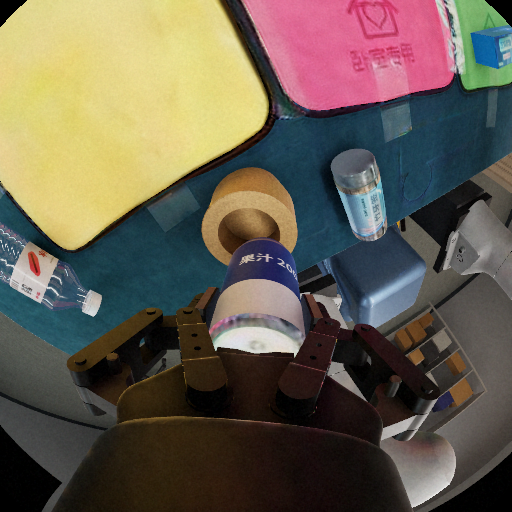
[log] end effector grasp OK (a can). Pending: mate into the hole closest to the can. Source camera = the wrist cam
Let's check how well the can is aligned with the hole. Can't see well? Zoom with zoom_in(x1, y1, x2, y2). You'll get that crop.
zoom_in(160, 190, 410, 440)
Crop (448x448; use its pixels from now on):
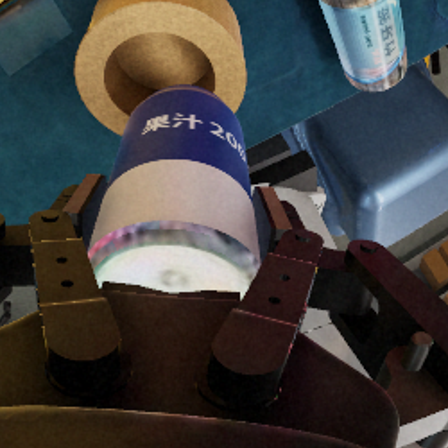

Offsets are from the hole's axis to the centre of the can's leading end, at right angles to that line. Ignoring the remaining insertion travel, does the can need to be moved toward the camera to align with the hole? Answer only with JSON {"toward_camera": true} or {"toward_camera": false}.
{"toward_camera": true}

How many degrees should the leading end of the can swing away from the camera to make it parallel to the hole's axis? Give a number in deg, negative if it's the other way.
-10

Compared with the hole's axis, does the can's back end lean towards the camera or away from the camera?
Towards

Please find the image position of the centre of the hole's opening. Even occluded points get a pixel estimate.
[159, 82]

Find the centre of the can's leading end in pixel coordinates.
[184, 130]

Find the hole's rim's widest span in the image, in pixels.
112

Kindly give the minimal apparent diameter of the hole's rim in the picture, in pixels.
92

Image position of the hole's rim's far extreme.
[155, 124]

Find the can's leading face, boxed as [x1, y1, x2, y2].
[134, 84, 234, 170]

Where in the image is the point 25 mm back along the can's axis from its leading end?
[182, 159]

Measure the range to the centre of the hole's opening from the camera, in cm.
21.4 cm

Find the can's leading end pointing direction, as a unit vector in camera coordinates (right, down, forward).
[0.06, -0.48, 0.87]

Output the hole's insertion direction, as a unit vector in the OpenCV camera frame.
[0.06, -0.63, 0.77]

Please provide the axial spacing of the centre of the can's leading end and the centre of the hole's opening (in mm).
18

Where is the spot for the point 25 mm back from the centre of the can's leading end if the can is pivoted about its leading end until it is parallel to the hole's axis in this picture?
[182, 166]

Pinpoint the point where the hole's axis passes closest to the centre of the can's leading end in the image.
[155, 104]

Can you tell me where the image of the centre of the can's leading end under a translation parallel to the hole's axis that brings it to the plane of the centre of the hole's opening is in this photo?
[185, 107]
